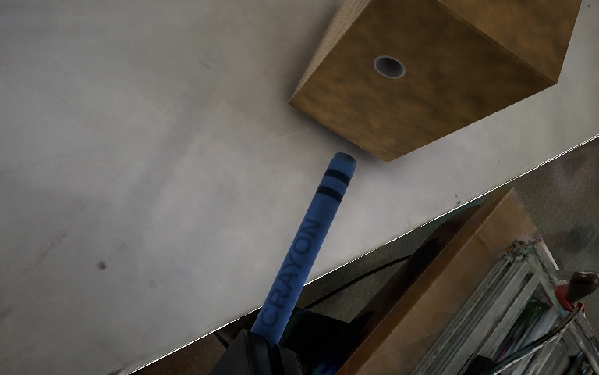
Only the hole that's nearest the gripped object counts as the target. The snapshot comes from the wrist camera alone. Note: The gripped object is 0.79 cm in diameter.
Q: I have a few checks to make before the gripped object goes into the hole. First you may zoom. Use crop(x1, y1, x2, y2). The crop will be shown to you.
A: crop(250, 10, 550, 310)
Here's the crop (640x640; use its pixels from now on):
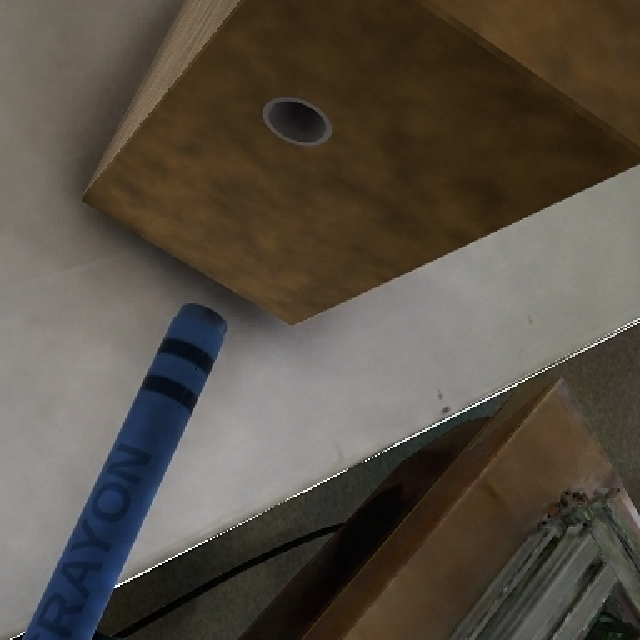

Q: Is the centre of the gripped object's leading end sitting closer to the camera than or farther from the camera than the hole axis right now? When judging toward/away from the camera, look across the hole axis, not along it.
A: Farther

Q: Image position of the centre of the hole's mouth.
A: [296, 122]

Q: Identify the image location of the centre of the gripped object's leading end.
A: [204, 315]

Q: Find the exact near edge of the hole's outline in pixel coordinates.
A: [304, 104]

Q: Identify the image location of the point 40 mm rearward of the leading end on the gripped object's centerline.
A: [84, 577]

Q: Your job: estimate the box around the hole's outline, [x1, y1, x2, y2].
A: [268, 101, 326, 142]

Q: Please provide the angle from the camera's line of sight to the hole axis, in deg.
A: 54°

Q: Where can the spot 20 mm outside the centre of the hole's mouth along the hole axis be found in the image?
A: [246, 234]

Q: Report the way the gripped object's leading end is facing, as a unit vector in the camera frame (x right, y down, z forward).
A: [0.42, -0.86, 0.30]

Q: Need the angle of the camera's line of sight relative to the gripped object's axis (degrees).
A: 67°

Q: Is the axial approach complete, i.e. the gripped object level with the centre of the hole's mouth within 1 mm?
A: No

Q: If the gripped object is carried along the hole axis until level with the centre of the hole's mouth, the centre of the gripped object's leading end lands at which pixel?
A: [284, 139]

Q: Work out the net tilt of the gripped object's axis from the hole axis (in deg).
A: 0°
